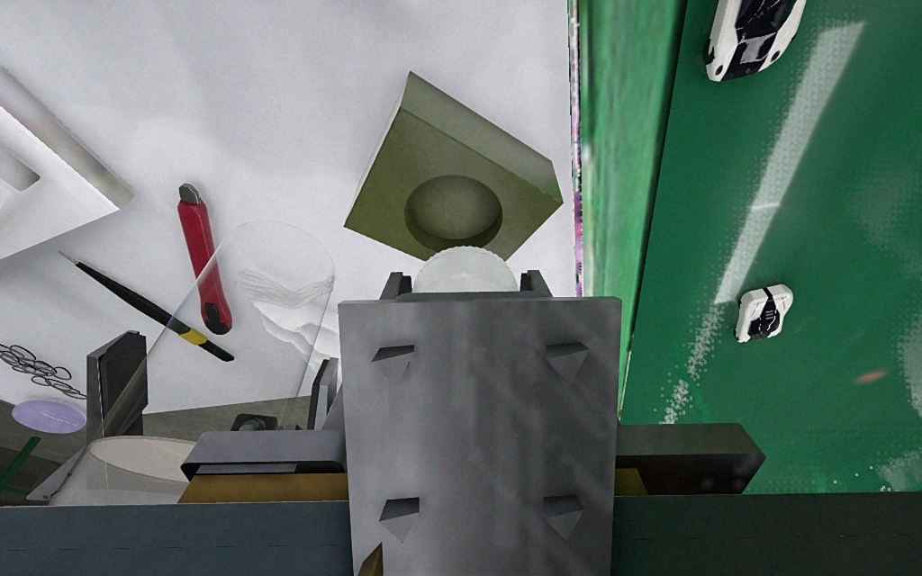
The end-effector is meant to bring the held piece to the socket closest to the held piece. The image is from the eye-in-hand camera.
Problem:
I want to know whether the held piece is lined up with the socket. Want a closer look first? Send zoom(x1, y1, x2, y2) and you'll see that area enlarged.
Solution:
zoom(360, 130, 630, 400)
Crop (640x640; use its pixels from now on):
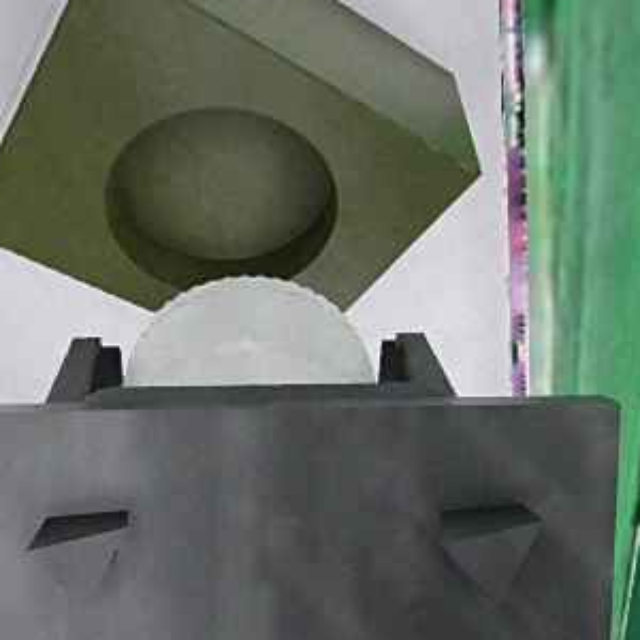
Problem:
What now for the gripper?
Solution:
Tilt the held piece's tail end 14 degrees farther from the camera, pivoting on its leading end. Move the held piece 5.3 mm left and 5.1 mm closer to the camera. Then guide it straight in.
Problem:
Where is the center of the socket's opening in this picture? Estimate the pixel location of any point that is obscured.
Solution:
(220, 211)
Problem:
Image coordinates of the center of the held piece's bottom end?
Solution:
(248, 382)
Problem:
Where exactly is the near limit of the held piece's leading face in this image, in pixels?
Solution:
(252, 274)
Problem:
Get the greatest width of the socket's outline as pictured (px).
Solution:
234
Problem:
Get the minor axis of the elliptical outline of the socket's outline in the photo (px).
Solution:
188
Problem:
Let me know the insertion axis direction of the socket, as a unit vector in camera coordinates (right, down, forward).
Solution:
[0.01, -0.75, 0.66]
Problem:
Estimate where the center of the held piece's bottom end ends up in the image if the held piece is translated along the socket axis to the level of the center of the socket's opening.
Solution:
(249, 233)
